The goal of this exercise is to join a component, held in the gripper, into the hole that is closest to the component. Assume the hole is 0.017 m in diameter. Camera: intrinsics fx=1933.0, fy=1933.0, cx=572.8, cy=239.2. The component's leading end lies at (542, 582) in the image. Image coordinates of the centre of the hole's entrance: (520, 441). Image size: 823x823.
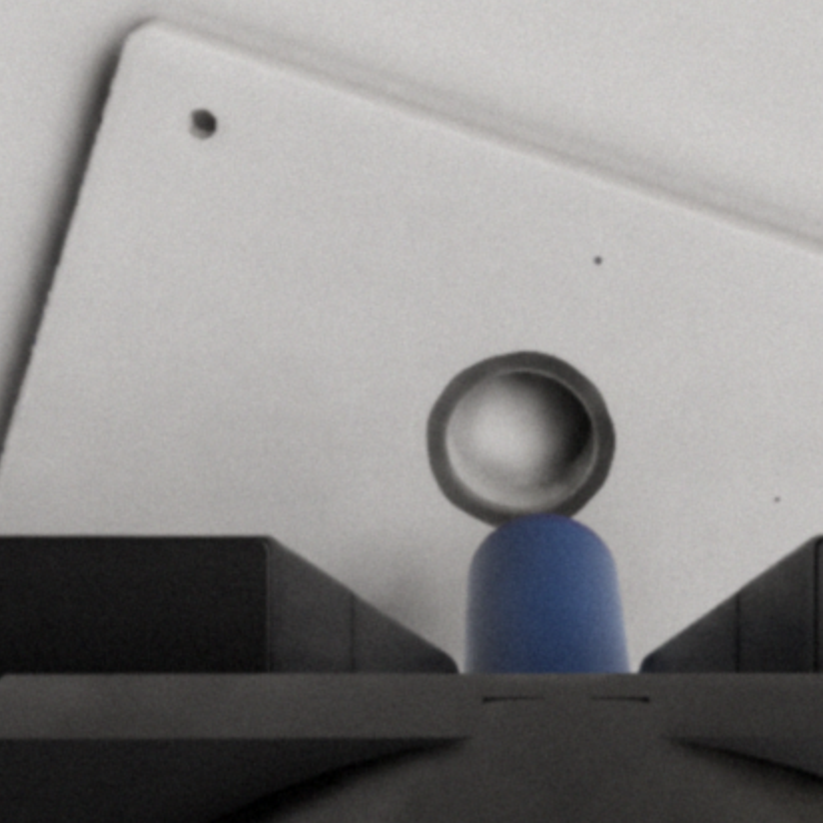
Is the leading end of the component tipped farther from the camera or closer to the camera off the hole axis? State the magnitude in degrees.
1.3° farther

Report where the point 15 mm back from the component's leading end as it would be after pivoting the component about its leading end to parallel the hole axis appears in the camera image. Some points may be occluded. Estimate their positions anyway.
(544, 648)

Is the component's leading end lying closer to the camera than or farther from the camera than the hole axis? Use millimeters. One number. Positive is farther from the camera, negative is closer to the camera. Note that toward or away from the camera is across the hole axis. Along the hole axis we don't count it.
7.3

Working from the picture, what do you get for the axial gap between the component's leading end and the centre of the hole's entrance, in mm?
22.1

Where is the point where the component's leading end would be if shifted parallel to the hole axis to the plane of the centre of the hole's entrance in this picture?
(540, 499)

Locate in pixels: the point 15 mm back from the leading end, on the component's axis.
(544, 645)

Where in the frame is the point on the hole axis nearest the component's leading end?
(520, 518)

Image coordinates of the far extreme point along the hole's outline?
(521, 510)

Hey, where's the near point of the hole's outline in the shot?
(519, 371)
